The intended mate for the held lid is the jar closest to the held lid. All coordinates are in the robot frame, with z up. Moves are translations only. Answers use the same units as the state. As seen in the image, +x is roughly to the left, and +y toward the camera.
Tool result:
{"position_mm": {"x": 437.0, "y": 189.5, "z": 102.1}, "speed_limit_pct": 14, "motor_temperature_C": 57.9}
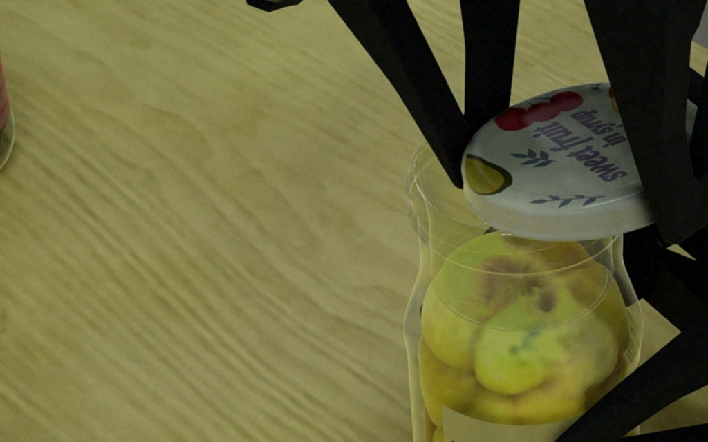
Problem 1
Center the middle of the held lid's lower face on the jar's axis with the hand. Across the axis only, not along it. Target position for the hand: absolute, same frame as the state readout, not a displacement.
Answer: {"x": 454.3, "y": 175.9, "z": 102.1}
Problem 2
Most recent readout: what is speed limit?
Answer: 14%
